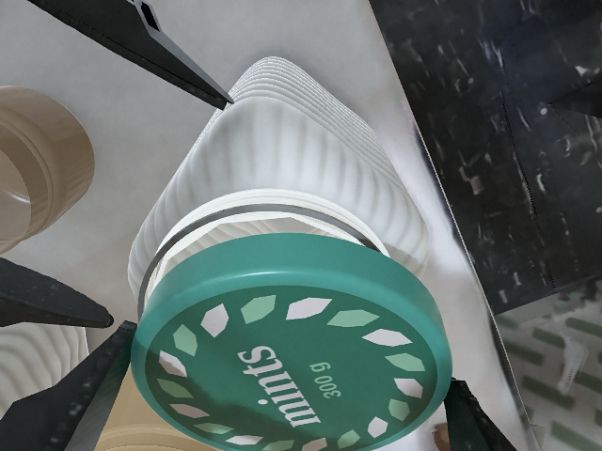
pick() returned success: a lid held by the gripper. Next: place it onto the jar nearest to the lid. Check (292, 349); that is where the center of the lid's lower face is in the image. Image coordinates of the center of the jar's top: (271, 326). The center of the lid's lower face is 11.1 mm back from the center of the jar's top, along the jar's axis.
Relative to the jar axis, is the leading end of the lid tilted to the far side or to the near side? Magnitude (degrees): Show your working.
If it were straight, the lid would be seen about 43° from end-on
It's seen about 53° from end-on
Its back end leans 53 - 43 = 10° to the far side, so its leading end points to the near side
=> Near side, 10 deg

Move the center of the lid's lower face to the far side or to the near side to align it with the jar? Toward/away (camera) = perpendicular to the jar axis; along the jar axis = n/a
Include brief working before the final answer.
Leading end at (292, 349), jar at (271, 326)
Gap along the axis ≈ 11.1 mm
Pushed straight on, it lands at (292, 325)
Its miss has a component of 2.0 px to the near side
Scale that way ≈ 2.46 px/mm
Offset = 2.0 / 2.46 = 0.8 mm
=> Far side

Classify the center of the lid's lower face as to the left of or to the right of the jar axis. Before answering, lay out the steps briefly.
Leading end at (292, 349), jar at (271, 326)
Gap along the axis ≈ 11.1 mm
Pushed straight on, it lands at (292, 325)
Its miss has a component of 20.9 px right
Scale that way ≈ 3.11 px/mm
Offset = 20.9 / 3.11 = 6.7 mm
=> Right
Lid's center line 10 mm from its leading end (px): (291, 379)
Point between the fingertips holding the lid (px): (294, 335)
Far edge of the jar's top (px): (268, 419)
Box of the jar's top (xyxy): [136, 204, 405, 418]
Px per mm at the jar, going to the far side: 2.5
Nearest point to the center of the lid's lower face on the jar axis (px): (269, 350)
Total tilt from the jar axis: 10 deg
